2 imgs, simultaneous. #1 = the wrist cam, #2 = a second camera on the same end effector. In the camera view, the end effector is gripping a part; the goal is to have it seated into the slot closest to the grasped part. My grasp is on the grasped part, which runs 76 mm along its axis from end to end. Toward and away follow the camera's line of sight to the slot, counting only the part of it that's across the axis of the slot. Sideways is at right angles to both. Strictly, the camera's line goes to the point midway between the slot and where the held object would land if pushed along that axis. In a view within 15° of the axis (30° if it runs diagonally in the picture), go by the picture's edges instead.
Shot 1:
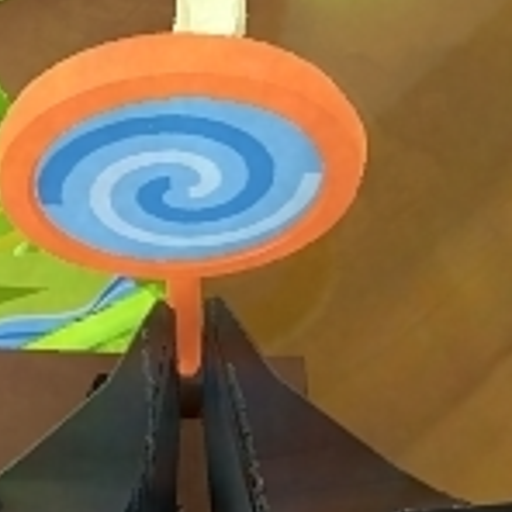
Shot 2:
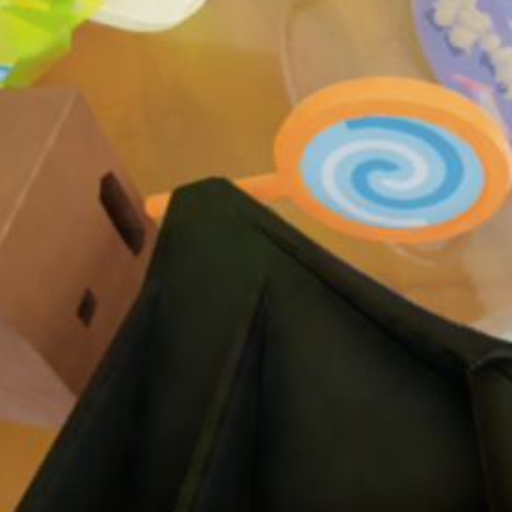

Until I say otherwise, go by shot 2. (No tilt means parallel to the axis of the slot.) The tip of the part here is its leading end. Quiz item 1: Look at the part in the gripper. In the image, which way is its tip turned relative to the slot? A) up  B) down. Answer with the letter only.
B
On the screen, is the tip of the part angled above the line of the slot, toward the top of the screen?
No
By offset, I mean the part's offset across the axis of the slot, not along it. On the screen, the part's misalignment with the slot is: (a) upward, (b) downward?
(a) upward
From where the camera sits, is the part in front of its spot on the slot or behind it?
behind
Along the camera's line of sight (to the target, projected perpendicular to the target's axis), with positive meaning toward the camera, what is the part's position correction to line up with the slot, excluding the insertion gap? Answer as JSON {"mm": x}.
{"mm": 5.4}
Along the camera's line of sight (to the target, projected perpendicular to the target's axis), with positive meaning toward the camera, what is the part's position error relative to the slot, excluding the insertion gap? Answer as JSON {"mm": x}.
{"mm": -5.4}
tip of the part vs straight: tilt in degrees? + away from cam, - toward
+7.1°
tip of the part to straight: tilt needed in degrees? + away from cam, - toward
-7.1°
